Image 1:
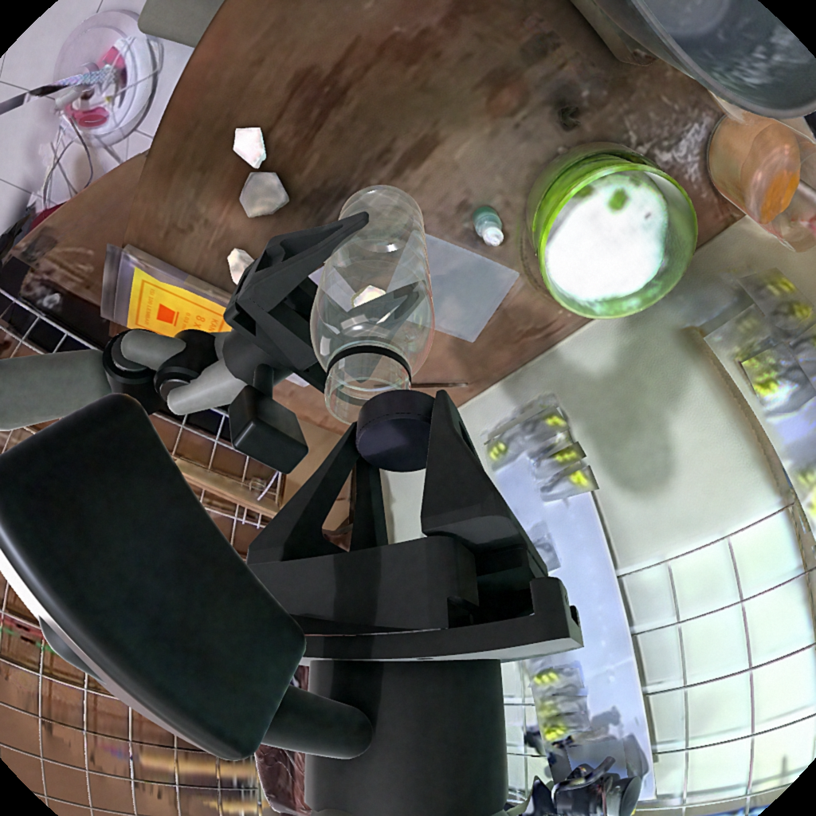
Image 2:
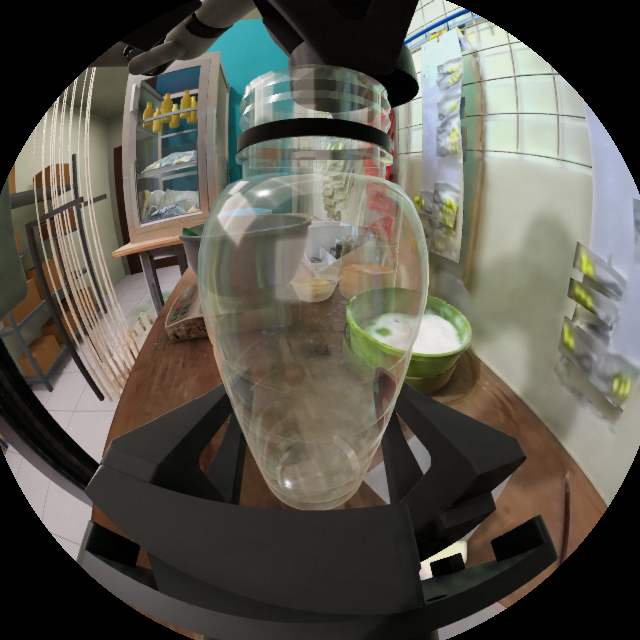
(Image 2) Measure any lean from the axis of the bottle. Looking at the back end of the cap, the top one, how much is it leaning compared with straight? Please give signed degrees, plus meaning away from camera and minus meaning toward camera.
+4°
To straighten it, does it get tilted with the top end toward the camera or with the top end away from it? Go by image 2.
Top toward
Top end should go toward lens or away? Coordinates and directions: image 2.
toward
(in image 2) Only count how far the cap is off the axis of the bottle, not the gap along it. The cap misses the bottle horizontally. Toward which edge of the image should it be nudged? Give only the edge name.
left
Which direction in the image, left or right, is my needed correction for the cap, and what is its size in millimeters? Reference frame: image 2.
Left, 11 mm
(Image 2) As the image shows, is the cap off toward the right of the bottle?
Yes
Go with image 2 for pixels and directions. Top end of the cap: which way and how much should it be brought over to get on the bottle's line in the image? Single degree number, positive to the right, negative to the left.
6°
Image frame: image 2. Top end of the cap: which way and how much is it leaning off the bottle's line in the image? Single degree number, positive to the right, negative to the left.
-6°
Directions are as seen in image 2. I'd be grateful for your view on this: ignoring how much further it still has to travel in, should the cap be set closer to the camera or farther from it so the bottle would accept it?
closer
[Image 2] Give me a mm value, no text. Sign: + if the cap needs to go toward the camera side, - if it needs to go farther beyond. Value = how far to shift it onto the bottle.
11
